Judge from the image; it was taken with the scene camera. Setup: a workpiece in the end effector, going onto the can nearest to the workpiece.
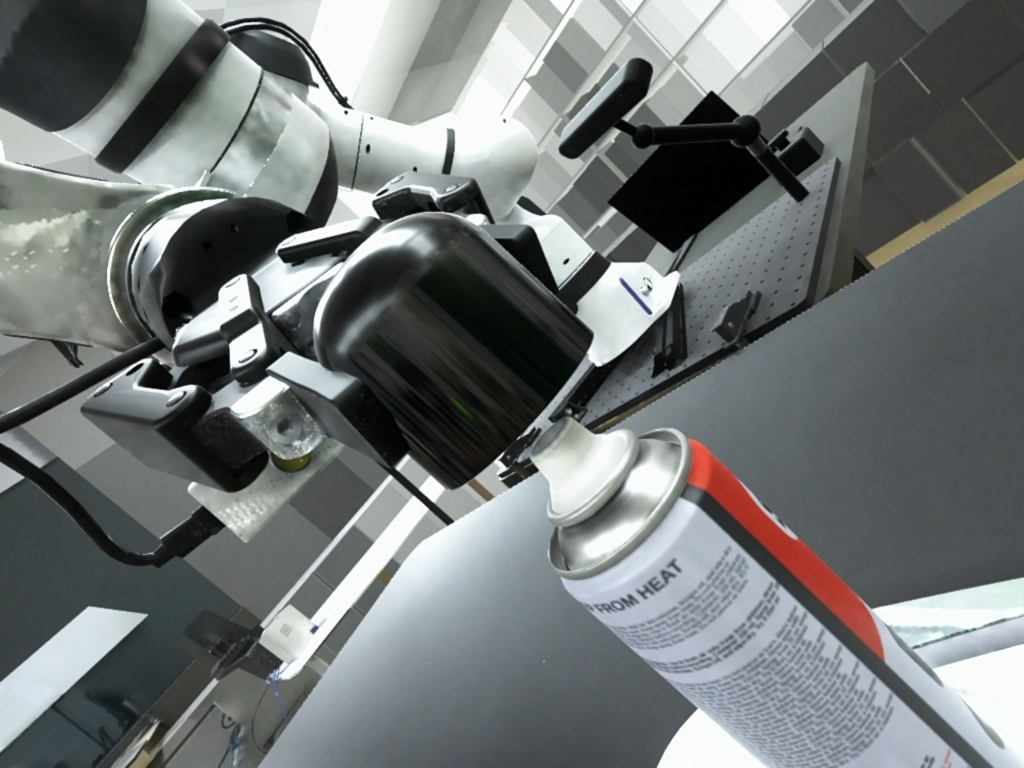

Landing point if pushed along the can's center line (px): (551, 439)
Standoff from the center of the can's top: 11.6 mm
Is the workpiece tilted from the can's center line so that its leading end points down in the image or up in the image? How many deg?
0°
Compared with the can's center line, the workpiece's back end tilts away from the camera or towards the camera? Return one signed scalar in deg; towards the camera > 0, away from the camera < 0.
0
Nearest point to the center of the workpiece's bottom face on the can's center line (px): (516, 406)
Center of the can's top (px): (548, 436)
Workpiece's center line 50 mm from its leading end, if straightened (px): (369, 269)
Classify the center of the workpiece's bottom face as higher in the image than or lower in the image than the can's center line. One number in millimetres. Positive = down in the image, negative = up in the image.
0.1
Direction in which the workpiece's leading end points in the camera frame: [0.73, 0.68, 0.11]
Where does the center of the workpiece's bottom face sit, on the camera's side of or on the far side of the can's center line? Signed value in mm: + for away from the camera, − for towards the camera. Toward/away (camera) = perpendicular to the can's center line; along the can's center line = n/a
-4.7
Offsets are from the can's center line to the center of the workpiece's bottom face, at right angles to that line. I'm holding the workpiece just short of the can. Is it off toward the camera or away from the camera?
It's off toward the camera.
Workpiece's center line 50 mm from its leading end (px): (368, 270)
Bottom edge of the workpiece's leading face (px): (446, 487)
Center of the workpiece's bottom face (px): (518, 408)
